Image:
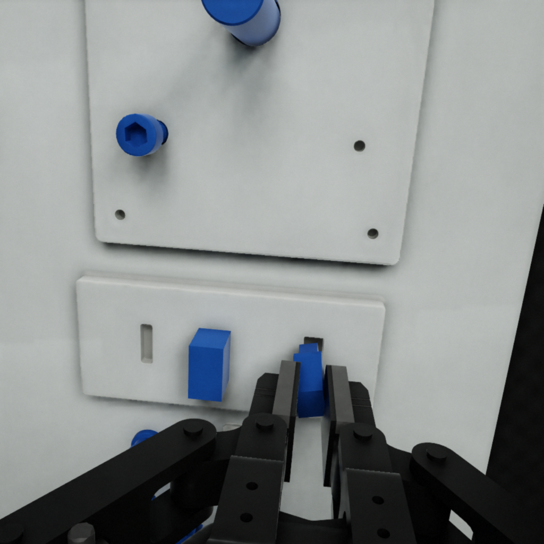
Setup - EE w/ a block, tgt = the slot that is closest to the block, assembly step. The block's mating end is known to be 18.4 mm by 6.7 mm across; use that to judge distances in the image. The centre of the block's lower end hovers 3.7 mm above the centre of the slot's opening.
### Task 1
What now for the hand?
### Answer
Twist the block 10 deg clockwise, as seen from its rear end. Then slide it straight in.
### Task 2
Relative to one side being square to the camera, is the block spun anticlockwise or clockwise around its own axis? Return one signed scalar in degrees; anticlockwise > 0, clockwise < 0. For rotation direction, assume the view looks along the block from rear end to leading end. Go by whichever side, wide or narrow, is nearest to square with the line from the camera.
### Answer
+8
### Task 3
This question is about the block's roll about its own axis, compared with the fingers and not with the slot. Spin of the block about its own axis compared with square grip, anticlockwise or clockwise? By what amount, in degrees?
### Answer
12 deg anticlockwise
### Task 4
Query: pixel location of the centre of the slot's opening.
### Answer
(312, 361)
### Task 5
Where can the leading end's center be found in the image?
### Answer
(311, 365)
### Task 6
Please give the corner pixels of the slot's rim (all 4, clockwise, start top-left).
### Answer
(303, 337), (323, 338), (320, 384), (301, 382)
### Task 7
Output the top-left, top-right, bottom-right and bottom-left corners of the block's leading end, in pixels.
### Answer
(299, 344), (317, 342), (323, 386), (305, 388)
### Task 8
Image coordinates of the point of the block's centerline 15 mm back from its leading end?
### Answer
(311, 387)
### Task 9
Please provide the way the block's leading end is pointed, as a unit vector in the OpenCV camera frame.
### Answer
[0.08, -0.32, 0.94]
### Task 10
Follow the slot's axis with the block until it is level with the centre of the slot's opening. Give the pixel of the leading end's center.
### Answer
(311, 361)
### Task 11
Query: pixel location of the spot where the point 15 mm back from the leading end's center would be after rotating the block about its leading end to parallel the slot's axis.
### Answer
(310, 386)
